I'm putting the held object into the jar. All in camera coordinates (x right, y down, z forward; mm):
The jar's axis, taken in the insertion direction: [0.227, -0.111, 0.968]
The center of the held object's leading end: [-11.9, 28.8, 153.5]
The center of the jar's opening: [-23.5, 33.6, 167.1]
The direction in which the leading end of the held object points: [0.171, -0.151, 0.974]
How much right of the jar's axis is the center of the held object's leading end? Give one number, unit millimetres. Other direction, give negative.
14.2
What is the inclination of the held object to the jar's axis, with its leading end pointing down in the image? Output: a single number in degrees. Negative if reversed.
-2.2
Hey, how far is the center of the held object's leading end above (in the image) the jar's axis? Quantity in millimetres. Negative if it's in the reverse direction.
6.3
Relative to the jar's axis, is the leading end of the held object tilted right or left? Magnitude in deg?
left, 3.3°
